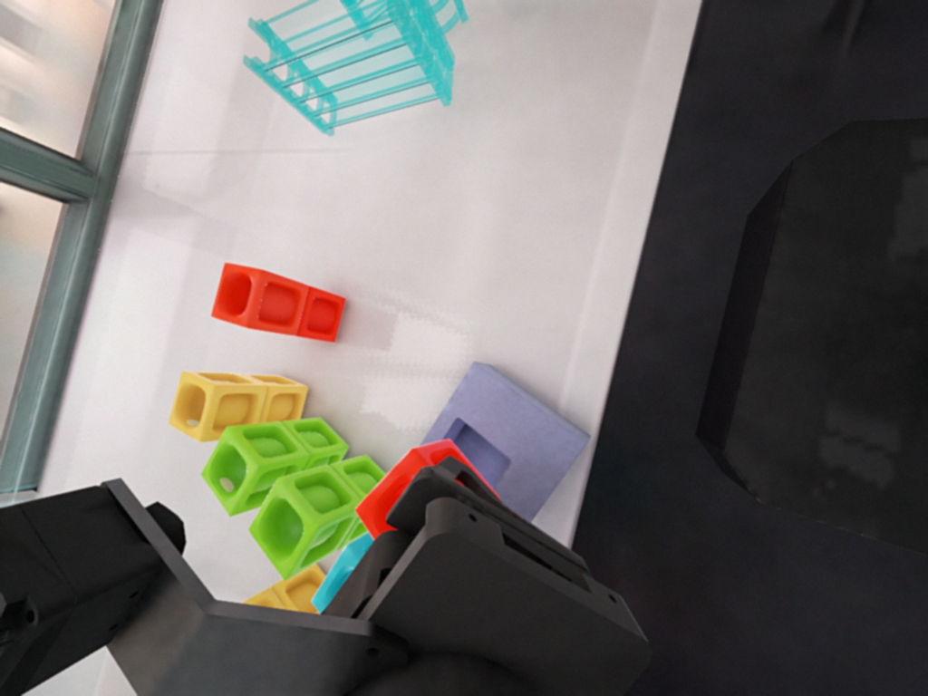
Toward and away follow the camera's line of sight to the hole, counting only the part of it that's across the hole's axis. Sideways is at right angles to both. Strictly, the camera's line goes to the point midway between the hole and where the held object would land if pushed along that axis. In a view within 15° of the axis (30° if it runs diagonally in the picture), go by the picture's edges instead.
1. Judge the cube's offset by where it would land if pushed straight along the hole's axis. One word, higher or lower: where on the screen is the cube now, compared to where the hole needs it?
lower
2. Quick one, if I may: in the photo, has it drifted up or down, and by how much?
Down, 9.6 mm
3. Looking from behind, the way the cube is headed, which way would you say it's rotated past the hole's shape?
Clockwise.
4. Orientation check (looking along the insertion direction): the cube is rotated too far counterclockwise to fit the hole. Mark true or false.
False
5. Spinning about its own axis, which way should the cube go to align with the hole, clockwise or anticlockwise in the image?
It should go anticlockwise.
